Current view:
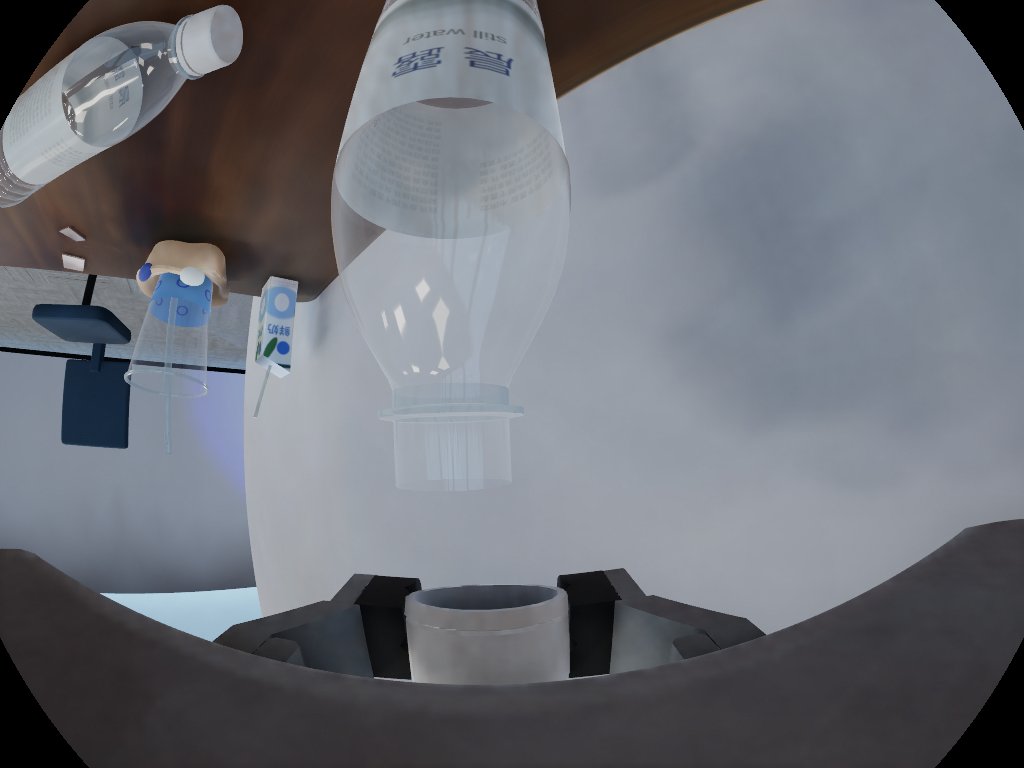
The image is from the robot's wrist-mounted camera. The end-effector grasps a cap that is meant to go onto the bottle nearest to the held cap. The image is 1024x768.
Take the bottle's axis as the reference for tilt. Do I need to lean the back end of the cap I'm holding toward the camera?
No.

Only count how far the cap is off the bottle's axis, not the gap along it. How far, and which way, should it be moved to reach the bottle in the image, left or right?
5.2 mm left

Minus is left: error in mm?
5.2 mm

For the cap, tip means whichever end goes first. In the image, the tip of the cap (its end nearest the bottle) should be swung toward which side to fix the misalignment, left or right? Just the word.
left

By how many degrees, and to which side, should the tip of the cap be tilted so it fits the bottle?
2° to the left

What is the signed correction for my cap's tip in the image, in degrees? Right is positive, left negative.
-2°

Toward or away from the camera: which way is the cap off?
Toward the camera

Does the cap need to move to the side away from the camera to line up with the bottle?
Yes

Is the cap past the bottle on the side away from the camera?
No
